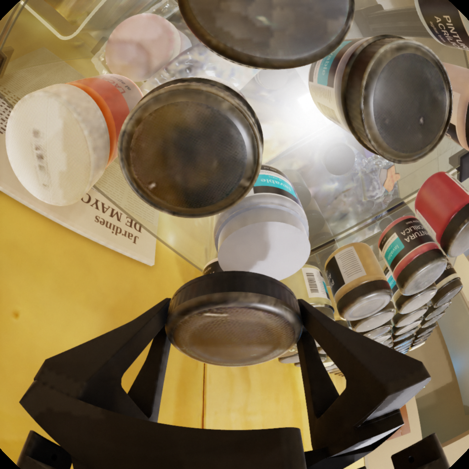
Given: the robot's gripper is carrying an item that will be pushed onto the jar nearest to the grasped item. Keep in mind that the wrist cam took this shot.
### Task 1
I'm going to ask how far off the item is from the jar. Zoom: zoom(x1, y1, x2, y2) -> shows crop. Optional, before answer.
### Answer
zoom(120, 150, 390, 420)
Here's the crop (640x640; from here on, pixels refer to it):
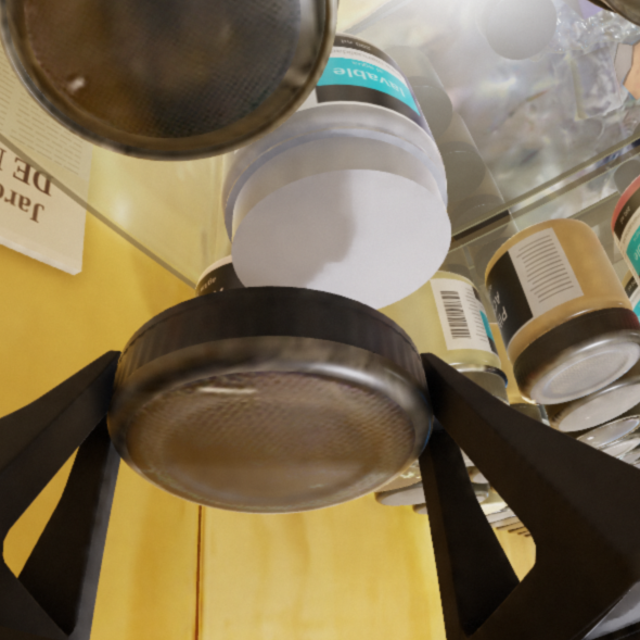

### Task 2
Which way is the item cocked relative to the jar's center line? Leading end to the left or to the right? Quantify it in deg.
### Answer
Left, 1°

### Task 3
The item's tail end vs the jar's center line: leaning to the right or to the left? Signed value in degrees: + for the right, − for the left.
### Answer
+1

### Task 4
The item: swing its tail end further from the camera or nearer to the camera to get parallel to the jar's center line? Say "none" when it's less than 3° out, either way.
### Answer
Further

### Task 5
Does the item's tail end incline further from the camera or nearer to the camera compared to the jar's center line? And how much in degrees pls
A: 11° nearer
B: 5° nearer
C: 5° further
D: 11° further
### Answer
A

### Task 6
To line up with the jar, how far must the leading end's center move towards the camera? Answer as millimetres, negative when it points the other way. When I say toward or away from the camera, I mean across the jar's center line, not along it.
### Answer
-2.5

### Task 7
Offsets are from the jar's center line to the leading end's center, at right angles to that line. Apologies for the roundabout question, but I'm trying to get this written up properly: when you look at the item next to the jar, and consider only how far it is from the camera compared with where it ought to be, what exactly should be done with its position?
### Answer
Move it farther from the camera

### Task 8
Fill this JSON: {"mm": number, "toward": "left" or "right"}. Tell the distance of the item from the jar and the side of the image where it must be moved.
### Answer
{"mm": 20.6, "toward": "right"}

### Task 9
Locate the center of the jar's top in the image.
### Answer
[343, 254]

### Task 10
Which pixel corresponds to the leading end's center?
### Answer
[270, 399]

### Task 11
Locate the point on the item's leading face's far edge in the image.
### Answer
[283, 469]

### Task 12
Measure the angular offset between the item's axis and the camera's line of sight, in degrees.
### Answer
54°

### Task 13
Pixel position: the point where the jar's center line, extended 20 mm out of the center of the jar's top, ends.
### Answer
[351, 315]

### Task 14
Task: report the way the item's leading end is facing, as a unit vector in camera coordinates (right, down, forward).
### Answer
[-0.01, -0.54, 0.84]

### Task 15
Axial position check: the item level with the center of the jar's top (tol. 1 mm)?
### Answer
No

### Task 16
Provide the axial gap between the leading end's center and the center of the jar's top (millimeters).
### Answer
42.2 mm

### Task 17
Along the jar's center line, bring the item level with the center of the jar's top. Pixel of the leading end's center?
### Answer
[267, 255]

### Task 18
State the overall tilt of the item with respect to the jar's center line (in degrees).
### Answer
11°

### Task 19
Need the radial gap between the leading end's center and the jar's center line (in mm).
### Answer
20.8 mm
